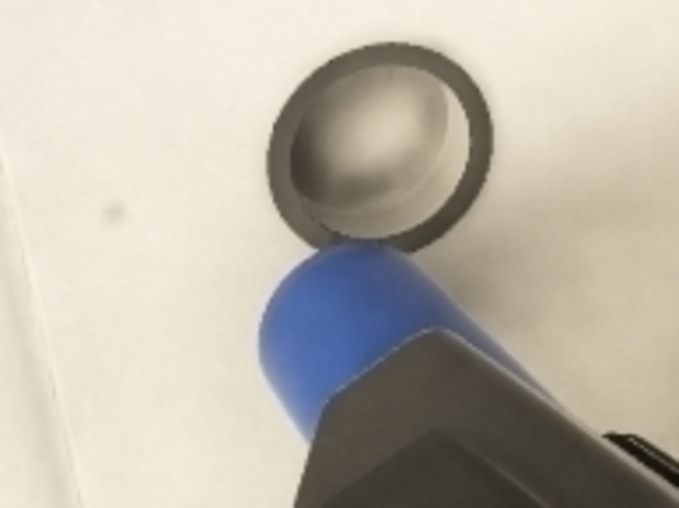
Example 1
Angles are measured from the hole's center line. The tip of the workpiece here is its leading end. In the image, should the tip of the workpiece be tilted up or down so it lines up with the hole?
up
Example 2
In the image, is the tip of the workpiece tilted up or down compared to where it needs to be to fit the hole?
down
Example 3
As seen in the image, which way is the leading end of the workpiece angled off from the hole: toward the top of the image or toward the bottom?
bottom
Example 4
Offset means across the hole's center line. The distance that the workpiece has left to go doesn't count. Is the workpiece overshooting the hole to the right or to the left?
left
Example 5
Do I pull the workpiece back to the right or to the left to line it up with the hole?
right
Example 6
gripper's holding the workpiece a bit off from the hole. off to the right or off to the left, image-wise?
to the left
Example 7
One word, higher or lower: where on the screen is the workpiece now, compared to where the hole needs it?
lower
